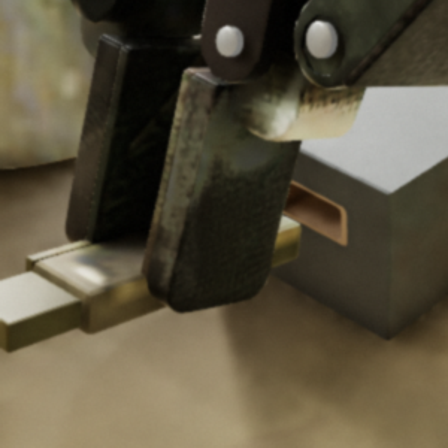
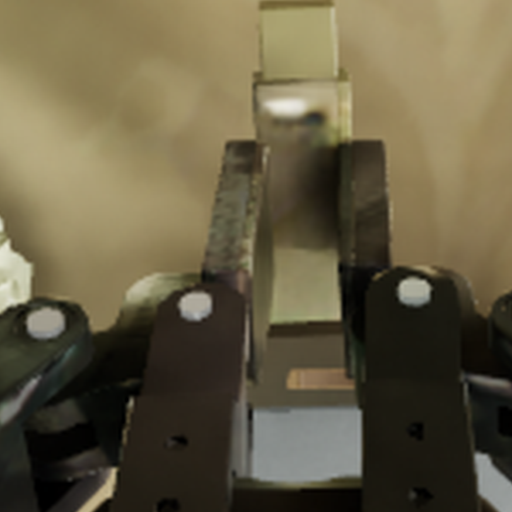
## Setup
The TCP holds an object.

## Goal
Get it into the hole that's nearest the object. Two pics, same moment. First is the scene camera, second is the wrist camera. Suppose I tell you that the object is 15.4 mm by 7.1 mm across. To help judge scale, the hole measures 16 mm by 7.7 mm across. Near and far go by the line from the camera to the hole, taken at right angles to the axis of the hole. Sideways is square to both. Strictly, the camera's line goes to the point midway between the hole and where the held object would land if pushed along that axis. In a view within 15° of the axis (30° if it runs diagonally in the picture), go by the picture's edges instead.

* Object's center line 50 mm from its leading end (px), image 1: (19, 308)
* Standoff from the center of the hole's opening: 14.2 mm
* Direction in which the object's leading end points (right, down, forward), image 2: [0.03, 0.94, 0.33]
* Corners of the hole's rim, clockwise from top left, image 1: (278, 176), (341, 208), (341, 241), (280, 209)
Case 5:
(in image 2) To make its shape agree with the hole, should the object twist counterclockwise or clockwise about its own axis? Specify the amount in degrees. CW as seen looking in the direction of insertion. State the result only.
Clockwise, 3°
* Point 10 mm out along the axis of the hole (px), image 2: (338, 323)
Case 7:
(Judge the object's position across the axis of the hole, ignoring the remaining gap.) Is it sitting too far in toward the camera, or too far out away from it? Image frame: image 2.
Too far in toward the camera
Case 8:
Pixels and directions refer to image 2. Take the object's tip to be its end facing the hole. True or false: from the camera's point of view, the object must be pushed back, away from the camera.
True
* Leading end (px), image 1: (270, 225)
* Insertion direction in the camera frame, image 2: [0.04, 0.99, 0.11]
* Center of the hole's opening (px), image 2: (340, 378)
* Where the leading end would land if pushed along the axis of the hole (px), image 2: (315, 392)
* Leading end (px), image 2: (311, 312)
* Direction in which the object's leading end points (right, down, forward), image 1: [0.58, -0.21, 0.79]
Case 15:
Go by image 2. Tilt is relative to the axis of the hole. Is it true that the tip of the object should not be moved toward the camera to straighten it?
No
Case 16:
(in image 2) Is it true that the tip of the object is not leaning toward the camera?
Yes
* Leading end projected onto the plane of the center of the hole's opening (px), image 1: (326, 191)
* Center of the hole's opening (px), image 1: (310, 208)
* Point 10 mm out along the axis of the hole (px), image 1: (271, 232)
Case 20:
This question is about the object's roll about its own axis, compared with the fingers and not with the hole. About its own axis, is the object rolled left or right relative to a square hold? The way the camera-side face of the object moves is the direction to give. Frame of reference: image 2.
Right
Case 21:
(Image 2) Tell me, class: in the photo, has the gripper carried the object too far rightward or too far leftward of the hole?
It has carried it too far leftward.
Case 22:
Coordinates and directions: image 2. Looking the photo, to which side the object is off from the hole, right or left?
Left
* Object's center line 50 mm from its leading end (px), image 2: (298, 38)
